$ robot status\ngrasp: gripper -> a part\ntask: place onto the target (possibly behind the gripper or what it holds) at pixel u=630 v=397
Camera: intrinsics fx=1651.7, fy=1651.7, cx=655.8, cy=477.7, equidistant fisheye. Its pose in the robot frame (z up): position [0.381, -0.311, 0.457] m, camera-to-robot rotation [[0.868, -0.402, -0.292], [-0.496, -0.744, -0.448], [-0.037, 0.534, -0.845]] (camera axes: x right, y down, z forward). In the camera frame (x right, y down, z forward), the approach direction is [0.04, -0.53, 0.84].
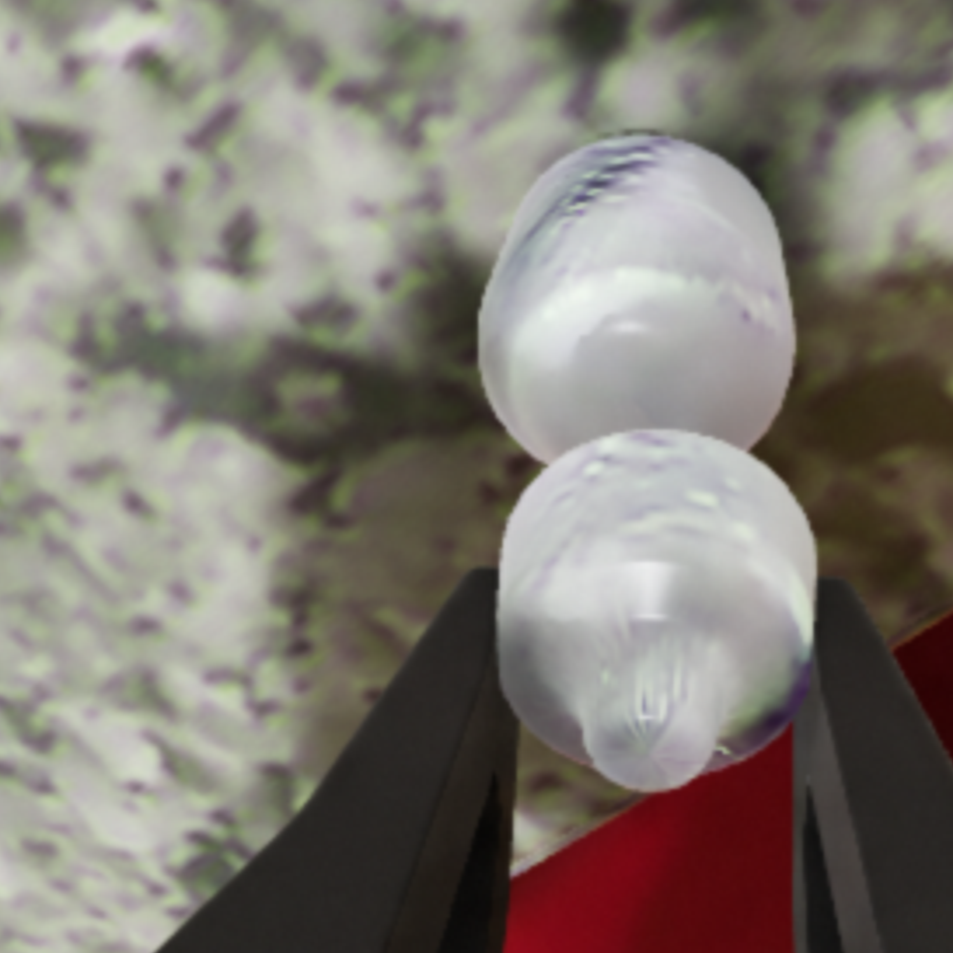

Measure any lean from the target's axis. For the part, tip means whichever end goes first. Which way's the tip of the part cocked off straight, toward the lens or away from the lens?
Toward
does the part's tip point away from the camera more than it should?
no
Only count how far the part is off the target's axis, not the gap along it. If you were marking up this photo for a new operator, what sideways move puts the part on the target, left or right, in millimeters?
Left, 3.4 mm
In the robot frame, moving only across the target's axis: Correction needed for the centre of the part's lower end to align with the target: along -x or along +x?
-x
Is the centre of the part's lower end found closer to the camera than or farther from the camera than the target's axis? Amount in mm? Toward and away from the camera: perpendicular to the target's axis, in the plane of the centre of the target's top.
Closer, 2.4 mm
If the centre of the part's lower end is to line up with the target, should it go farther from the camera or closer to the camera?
Farther
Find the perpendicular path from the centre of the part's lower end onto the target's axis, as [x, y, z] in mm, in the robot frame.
[-4.1, -0.1, 0.0]
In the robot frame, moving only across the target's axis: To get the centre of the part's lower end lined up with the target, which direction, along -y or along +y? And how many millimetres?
-y, 0.1 mm
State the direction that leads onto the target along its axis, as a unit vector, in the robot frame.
[0.00, 0.00, -1.00]
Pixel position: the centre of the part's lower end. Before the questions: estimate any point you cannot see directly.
(659, 552)
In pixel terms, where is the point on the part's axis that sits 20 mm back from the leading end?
(649, 744)
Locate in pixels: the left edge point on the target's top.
(533, 389)
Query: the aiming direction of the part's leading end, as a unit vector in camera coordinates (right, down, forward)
[0.03, -0.58, 0.81]
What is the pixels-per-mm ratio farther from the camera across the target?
9.9
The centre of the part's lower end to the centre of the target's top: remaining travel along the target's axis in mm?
26.8 mm
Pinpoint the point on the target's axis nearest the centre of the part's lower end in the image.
(612, 575)
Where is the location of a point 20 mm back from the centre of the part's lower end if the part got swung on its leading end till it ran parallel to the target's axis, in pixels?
(648, 731)
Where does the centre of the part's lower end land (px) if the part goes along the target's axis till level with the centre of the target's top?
(670, 376)
